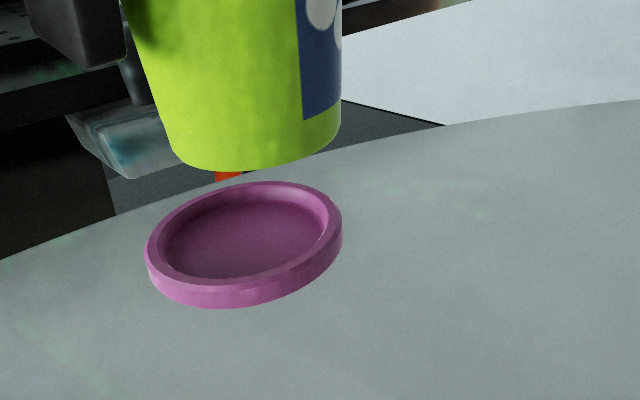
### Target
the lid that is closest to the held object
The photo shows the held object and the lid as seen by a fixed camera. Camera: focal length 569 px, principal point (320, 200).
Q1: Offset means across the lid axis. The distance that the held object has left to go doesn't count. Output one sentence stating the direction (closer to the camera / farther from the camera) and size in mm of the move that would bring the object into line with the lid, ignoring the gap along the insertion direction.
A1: Move it 8 mm farther from the camera.

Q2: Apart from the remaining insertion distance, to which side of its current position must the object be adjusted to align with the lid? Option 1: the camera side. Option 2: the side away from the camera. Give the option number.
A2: 2

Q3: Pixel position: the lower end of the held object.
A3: (258, 135)

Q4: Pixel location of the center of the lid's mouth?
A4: (243, 225)

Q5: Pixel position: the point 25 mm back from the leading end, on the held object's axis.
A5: (240, 15)

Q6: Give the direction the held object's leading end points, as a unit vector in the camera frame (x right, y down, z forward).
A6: [0.09, 0.88, 0.47]

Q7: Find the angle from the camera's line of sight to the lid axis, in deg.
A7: 61 degrees

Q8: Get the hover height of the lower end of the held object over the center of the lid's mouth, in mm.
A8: 26 mm

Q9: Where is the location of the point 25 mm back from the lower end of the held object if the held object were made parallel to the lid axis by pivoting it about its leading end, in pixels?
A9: (240, 15)

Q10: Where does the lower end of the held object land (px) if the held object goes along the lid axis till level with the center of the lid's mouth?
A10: (273, 237)
